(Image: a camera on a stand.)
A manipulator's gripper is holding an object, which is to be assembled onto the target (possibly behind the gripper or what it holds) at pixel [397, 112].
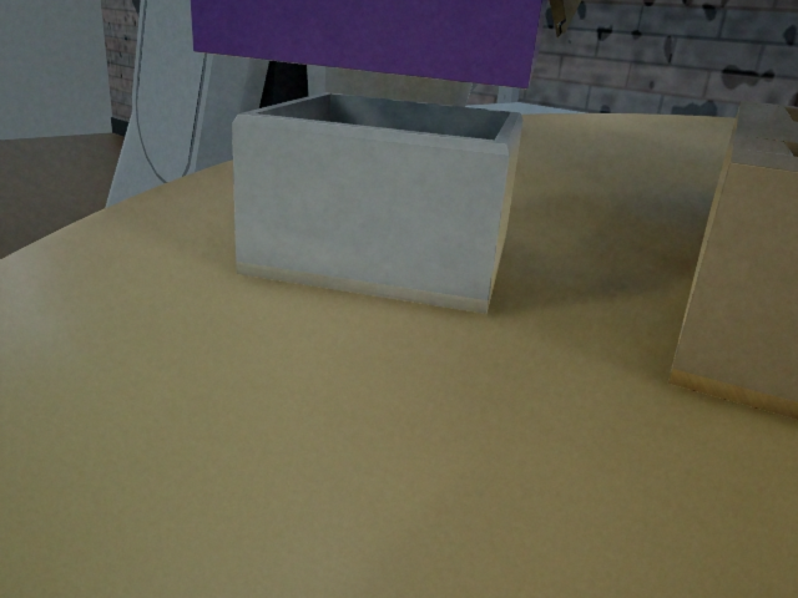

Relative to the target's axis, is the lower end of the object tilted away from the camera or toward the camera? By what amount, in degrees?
3 degrees away
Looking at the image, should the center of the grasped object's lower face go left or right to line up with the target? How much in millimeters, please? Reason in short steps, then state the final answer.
Lower end at (392, 54), target at (397, 112)
Gap along the axis ≈ 12.9 mm
Pushed straight on, it lands at (388, 111)
Its miss has a component of 9.2 px left
Scale that way ≈ 4.14 px/mm
Offset = 9.2 / 4.14 = 2.2 mm
Answer: 2.2 mm right
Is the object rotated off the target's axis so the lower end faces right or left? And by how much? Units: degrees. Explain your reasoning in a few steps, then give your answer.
Lower end at (392, 54)
10 mm back along its center line: (395, 8)
If it were straight, that would be at (395, 8)
The difference has a component of 0.1 px right
At about 4.39 px/mm, that's 0.1 / 4.39 = 0.0 mm
Its upper end leans asin(0.0 / 10) = 0° that way
Answer: 0 degrees
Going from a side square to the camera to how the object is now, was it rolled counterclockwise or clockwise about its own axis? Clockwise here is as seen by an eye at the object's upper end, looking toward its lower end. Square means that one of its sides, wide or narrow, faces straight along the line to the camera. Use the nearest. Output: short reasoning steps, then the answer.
Across its lower end, its midline runs from (260, 40) to (534, 70)
Square to the camera, that would run from (251, 43) to (531, 66)
So it's rolled about 13° clockwise
Answer: Clockwise
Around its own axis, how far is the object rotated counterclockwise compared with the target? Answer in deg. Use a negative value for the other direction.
0
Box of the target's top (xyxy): [232, 91, 523, 144]
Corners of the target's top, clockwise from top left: (232, 113), (323, 91), (523, 112), (510, 144)
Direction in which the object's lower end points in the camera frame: [-0.08, 0.89, 0.45]
